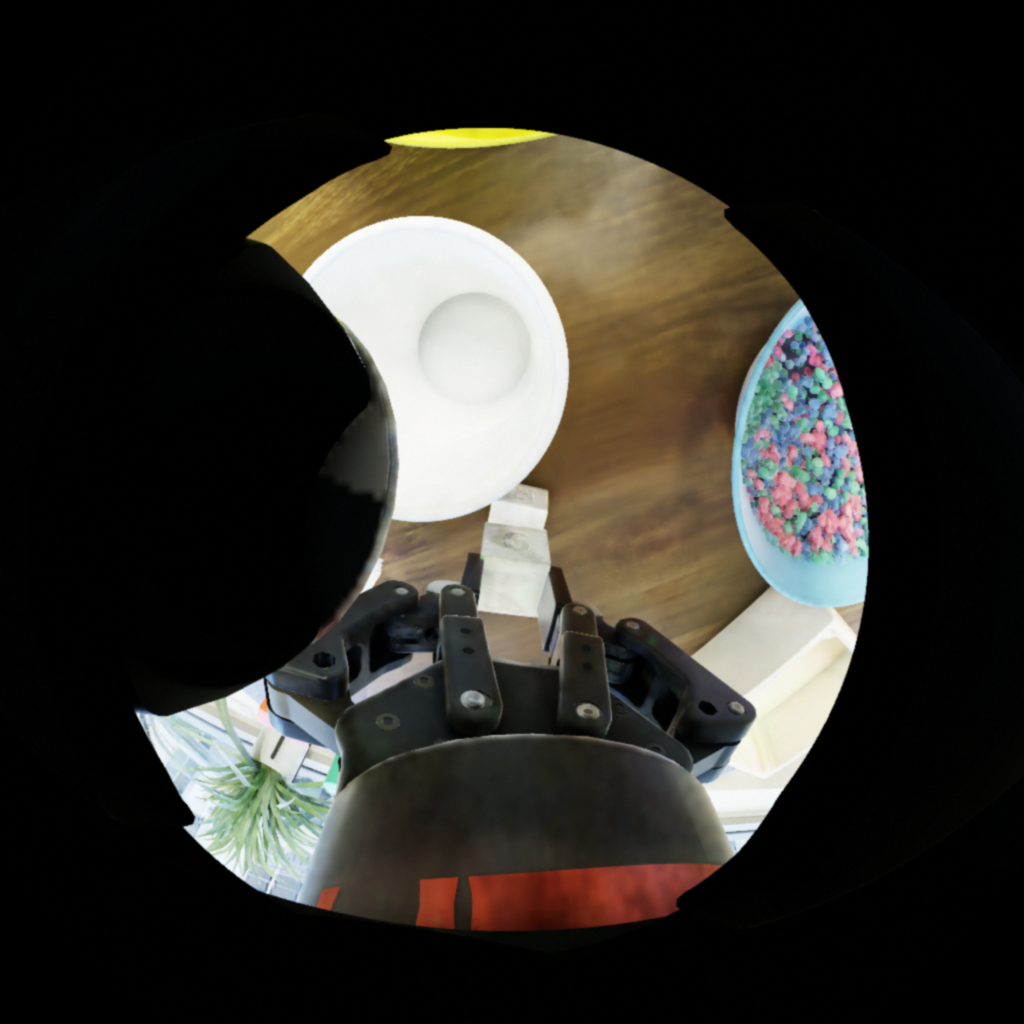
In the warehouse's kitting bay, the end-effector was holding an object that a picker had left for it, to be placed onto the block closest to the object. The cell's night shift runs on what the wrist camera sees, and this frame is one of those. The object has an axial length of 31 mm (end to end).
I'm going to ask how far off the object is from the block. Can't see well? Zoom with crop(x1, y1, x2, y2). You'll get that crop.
crop(460, 460, 600, 600)
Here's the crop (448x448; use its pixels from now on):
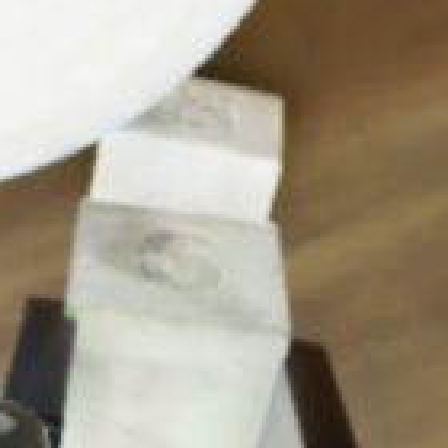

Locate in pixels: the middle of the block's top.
(175, 223)

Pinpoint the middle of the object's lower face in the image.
(165, 292)

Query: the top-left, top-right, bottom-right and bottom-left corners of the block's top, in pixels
(101, 123), (284, 163), (243, 316), (72, 279)

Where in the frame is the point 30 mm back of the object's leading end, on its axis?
(161, 407)

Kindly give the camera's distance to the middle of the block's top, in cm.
22.4 cm

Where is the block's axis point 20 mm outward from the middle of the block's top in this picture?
(163, 285)

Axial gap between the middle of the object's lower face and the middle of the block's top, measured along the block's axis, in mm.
17.7 mm

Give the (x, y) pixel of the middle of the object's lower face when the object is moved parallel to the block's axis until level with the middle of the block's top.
(175, 237)

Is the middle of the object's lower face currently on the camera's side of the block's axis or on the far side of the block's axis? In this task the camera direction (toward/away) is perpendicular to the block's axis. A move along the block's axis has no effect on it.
Far side

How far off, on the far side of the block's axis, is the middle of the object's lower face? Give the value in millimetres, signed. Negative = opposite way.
+2.6

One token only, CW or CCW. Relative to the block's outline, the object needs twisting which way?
CW

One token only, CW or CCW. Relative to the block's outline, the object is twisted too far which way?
CCW

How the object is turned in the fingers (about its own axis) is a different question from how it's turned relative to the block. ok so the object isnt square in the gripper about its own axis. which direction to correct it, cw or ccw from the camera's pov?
cw

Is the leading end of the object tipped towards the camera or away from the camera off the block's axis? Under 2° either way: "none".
none

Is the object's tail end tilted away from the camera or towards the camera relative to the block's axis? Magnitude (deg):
Towards, 1°

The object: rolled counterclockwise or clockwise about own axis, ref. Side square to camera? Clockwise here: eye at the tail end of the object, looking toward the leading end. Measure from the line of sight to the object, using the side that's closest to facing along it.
Clockwise

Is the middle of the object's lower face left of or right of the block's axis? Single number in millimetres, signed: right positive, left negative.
+0.4

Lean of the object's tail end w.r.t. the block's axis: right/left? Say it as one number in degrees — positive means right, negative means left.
+4
